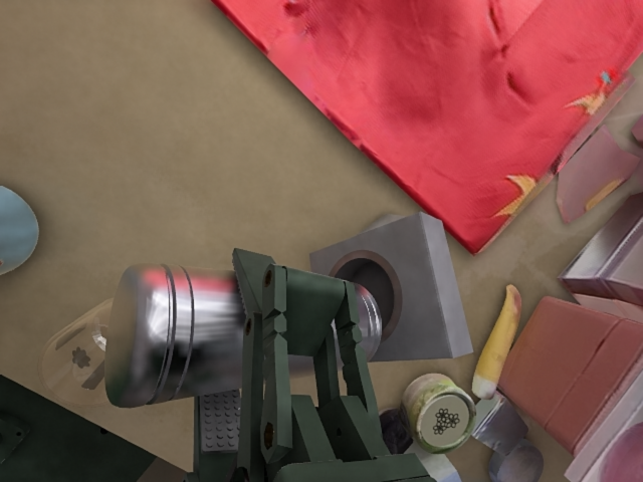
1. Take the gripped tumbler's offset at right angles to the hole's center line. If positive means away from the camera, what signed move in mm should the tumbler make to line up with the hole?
+5.1 mm

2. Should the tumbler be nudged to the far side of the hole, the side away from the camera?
Yes

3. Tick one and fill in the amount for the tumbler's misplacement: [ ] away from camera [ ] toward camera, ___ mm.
Toward camera, 5.1 mm

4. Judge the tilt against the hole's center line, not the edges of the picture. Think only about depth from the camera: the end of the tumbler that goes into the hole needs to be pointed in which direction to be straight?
Away from the camera

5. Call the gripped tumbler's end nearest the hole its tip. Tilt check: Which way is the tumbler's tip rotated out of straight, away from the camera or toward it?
The tip is rotated 4° toward the camera.

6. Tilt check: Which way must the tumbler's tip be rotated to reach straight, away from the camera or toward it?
The tip must be rotated 4° away from the camera.

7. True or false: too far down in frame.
True
